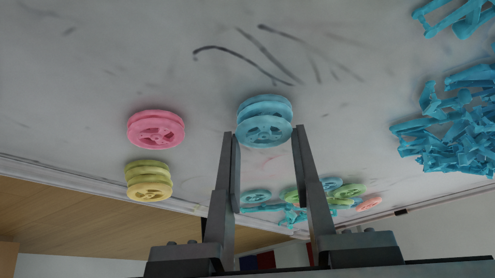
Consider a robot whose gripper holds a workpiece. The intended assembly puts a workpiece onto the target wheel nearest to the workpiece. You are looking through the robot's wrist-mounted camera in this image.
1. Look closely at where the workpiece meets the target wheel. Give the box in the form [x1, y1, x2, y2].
[210, 70, 320, 180]
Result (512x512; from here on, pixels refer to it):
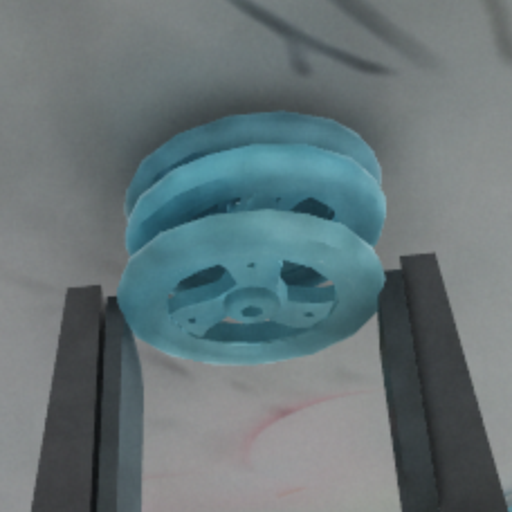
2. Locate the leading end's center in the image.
(249, 274)
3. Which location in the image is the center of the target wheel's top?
(258, 246)
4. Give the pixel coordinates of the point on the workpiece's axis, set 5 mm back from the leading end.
(252, 311)
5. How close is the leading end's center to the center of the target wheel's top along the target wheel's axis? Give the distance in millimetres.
3 mm
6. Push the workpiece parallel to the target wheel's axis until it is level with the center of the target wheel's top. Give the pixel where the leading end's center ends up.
(245, 250)
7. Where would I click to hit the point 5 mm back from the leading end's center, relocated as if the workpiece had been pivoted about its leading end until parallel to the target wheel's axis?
(255, 311)
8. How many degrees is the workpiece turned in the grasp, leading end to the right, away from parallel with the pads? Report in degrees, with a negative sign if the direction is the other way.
0
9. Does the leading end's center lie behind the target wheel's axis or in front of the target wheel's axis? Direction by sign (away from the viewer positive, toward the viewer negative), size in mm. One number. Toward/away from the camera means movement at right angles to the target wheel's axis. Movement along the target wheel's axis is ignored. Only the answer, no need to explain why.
1
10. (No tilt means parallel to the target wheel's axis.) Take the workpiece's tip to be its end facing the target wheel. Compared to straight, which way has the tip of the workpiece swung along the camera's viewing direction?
Away from the camera
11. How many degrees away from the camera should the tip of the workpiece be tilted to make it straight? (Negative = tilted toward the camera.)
-2°
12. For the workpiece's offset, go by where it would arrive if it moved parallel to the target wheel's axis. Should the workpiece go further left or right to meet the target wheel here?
right
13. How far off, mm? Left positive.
2 mm
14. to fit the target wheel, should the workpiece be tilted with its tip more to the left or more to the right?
left
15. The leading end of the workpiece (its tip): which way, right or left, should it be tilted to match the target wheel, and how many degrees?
Left, 4°
